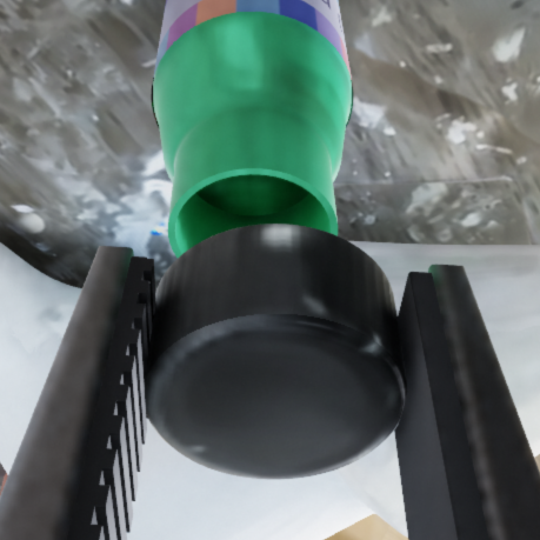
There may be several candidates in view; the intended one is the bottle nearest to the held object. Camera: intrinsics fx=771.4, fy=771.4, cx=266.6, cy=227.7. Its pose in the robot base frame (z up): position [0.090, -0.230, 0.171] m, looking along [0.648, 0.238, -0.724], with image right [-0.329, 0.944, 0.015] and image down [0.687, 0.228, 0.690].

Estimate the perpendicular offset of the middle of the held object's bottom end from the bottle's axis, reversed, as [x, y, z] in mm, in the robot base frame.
[1.1, -2.9, 0.0]
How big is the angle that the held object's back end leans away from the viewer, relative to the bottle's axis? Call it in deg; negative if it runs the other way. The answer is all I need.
-3
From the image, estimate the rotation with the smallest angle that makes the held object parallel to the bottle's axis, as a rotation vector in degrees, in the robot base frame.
[-2, 3, 0]
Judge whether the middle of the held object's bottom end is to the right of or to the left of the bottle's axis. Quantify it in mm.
3.1 mm right
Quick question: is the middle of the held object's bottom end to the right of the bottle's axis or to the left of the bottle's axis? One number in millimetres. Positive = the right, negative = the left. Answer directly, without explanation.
3.1
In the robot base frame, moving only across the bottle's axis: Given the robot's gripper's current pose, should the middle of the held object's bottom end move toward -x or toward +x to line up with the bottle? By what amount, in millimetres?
1.1 mm +x
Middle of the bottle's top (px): (253, 234)
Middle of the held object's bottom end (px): (274, 313)
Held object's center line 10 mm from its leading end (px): (274, 366)
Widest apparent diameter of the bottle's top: 171 px
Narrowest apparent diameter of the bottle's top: 123 px
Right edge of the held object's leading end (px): (393, 313)
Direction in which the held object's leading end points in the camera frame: [0.00, -0.65, 0.76]
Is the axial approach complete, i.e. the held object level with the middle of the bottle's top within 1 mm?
No
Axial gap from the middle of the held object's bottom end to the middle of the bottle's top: 17.2 mm
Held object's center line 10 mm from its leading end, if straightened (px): (275, 369)
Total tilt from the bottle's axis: 3°
